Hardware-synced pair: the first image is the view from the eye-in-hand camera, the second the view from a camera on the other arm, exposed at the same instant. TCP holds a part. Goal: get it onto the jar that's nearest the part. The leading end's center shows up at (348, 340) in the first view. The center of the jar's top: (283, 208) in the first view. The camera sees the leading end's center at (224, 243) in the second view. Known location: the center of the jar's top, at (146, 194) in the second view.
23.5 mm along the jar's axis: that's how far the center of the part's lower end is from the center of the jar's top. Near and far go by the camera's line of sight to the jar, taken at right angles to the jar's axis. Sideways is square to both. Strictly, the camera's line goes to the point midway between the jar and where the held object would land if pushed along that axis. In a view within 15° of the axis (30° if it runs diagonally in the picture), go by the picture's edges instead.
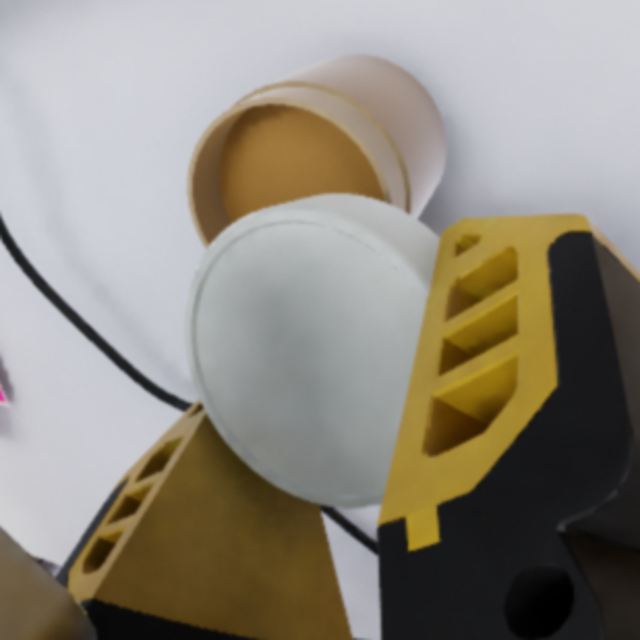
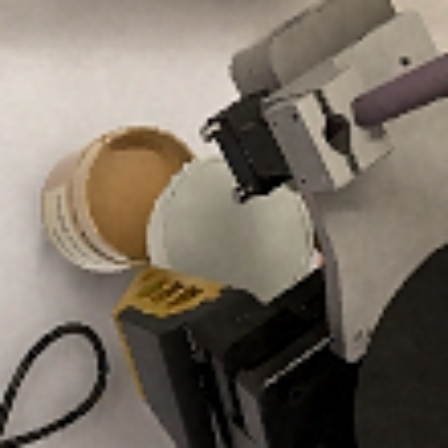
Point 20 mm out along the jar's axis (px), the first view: (241, 245)
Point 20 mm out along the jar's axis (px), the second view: (167, 188)
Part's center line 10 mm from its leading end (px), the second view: (233, 235)
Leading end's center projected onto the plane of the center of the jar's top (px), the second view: (197, 246)
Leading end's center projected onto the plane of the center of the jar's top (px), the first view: (383, 283)
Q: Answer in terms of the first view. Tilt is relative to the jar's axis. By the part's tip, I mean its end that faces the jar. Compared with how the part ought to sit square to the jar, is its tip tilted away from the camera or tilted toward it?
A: Away from the camera
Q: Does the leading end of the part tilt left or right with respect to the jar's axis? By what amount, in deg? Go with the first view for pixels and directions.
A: Right, 14°
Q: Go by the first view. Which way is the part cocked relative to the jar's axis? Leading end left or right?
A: Right
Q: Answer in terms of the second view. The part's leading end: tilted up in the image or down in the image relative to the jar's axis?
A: Down
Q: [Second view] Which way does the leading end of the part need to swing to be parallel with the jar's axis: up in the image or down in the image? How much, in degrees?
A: Up, 14°
